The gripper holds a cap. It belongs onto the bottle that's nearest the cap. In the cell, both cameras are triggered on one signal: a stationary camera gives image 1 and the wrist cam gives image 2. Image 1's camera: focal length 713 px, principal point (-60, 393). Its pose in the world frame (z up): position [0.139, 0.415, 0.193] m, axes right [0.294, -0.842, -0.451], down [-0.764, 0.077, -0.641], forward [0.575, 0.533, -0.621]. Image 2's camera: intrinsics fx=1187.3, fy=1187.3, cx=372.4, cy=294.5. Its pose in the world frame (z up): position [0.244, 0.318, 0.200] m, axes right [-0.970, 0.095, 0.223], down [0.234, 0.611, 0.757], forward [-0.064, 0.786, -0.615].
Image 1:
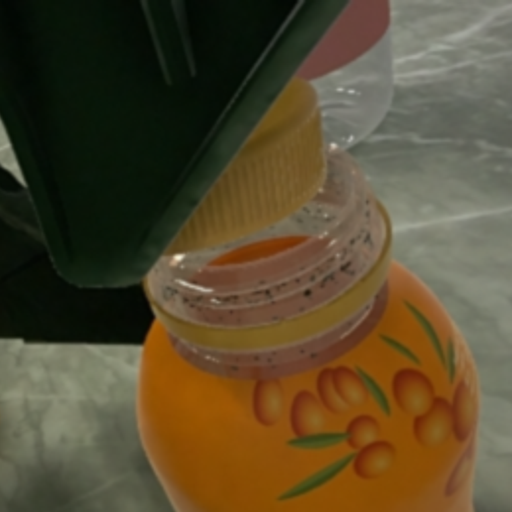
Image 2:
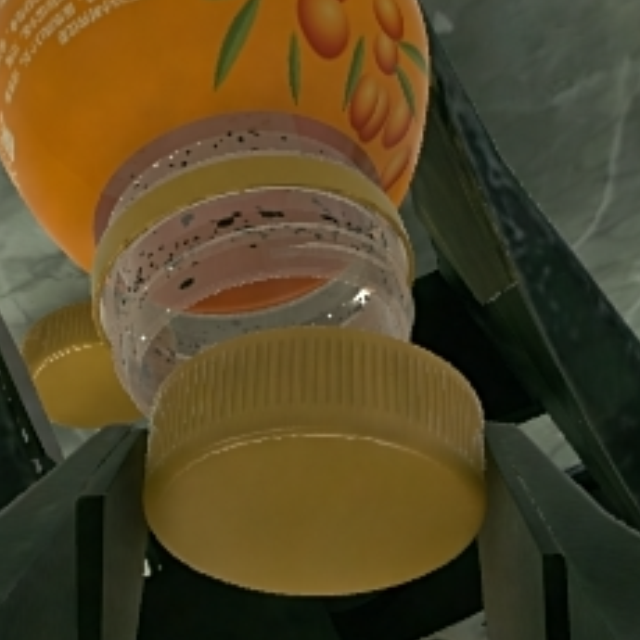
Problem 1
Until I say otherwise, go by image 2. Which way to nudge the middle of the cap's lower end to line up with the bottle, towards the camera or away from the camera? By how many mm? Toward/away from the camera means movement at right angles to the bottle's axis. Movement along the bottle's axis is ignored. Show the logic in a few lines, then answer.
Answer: Image 2: leading end at (317, 428), bottle at (272, 364)
Image 1: leading end at (189, 197), bottle at (246, 201)
Let g be the gap along the axis, d the offset away from image 2's camera, and s the offset to the right in image 2
s ≈ 3.6 mm
In image 2 it looks 8.9 mm out along the axis: 0.81 g + 0.59 d - 0.01 s = 8.9
In image 1 it looks -8.1 mm across the axis (right is positive): -0.98 d - 0.19 s = -8.1
Solving: g = 5.5 mm, d = 7.6 mm
=> Towards, 7.6 mm
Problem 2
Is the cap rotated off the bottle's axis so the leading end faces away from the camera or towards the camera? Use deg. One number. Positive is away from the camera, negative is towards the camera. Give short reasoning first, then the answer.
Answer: If it were straight, the cap would be seen about 58° from end-on
It's seen about 56° from end-on
Its tail end leans 58 - 56 = 2° towards the camera, so its leading end points away from the camera
=> 2
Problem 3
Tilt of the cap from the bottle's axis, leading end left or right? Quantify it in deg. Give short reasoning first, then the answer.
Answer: Leading end at (317, 428)
10 mm back along its center line: (316, 500)
If it were straight, that would be at (334, 499)
The difference has a component of 17.6 px left
At about 8.58 px/mm, that's 17.6 / 8.58 = 2.1 mm
Its tail end leans asin(2.1 / 10) = 12° that way, so its leading end points right
=> Right, 12°
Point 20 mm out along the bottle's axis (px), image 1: (221, 94)
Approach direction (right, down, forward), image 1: [0.45, 0.64, 0.62]
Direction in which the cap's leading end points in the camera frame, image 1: [0.34, 0.79, 0.51]
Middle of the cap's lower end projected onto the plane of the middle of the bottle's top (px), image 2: (308, 392)
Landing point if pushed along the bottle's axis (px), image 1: (197, 223)
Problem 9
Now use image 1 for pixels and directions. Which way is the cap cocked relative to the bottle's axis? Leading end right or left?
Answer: Left
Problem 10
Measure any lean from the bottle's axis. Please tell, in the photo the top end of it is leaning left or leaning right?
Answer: right
